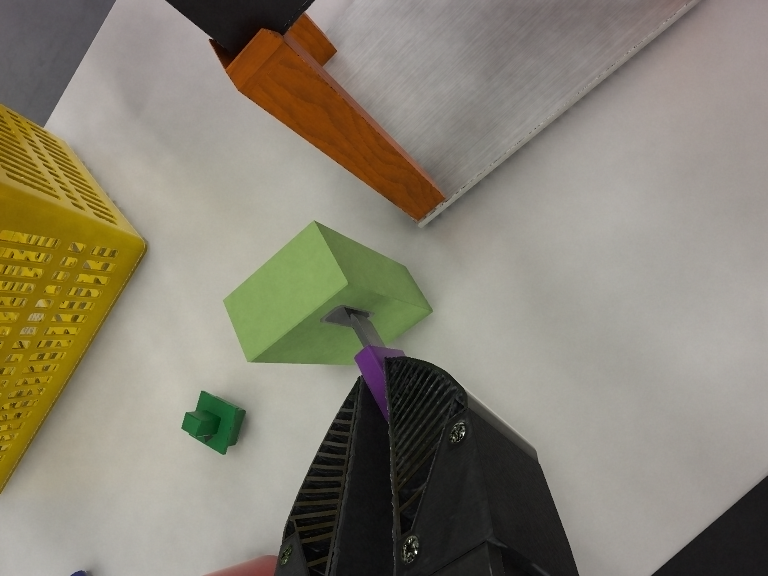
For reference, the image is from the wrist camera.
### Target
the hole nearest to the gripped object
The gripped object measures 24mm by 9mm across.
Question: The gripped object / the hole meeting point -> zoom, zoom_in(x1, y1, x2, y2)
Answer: zoom_in(290, 270, 420, 400)
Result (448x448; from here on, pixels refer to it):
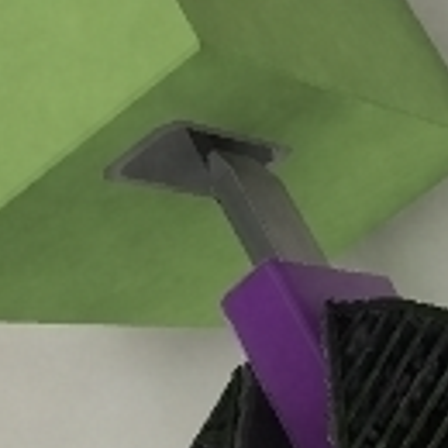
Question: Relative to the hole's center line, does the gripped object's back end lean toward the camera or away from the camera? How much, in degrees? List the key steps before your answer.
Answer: If it were straight, the gripped object would be seen about 68° from end-on
It's seen about 62° from end-on
Its back end leans 68 - 62 = 6° toward the camera, so its leading end points away from the camera
Final answer: 6° toward
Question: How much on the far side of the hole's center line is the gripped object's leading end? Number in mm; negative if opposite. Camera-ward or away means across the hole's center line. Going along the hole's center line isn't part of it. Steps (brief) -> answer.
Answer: Leading end at x=230, y=155, hole at x=203, y=162
Gap along the axis ≈ 2.3 mm
Pushed straight in, it lands at x=221, y=139
Its miss has a component of 12.1 px toward the camera
Scale that way ≈ 3.29 px/mm
Offset = 12.1 / 3.29 = 3.7 mm
Final answer: -3.7
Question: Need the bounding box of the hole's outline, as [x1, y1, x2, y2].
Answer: [112, 125, 284, 195]
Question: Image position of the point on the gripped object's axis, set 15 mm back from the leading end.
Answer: x=290, y=261
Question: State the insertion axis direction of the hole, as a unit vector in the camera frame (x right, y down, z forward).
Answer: [-0.46, -0.79, 0.39]
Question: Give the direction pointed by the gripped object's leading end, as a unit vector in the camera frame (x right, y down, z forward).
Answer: [-0.47, -0.74, 0.48]
